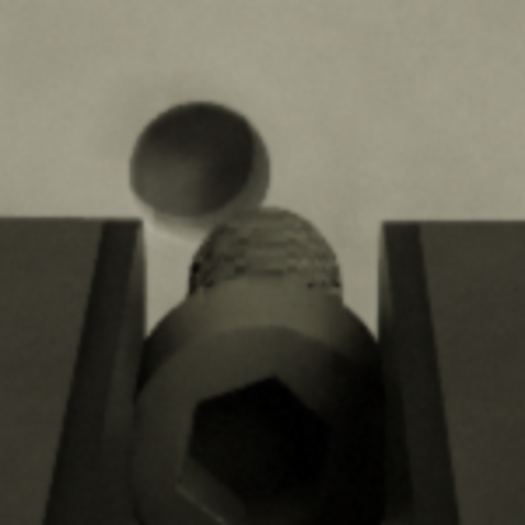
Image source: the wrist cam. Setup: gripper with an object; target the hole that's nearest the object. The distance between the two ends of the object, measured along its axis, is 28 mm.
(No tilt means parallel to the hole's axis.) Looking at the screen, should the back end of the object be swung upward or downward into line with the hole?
upward
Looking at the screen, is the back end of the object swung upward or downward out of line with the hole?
downward
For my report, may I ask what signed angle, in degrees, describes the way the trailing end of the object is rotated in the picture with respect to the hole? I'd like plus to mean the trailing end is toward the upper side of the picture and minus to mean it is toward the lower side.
-6°
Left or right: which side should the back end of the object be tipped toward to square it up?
Right
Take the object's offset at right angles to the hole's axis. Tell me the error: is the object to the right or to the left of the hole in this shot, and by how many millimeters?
To the right, 0.7 millimeters
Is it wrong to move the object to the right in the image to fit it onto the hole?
Yes
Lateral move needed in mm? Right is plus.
-0.7 mm
